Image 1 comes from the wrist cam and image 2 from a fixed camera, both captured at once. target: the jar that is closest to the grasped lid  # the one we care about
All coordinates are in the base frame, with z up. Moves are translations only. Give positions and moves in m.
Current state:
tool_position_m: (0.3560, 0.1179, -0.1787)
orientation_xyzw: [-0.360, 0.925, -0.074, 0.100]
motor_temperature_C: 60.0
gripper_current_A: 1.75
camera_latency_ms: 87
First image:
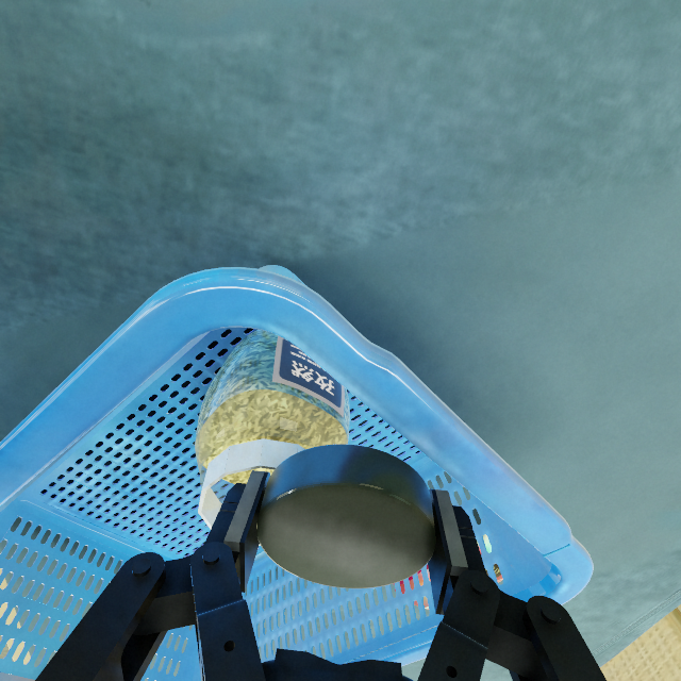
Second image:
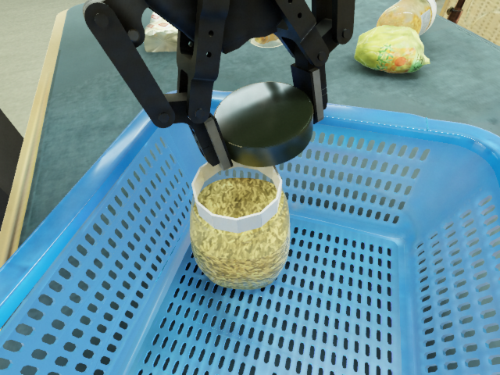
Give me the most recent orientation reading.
[-0.360, 0.925, -0.074, 0.100]

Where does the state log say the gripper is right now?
(0.3560, 0.1179, -0.1787)

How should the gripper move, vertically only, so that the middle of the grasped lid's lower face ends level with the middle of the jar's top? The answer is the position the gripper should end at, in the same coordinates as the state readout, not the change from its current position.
(0.3560, 0.1179, -0.1899)
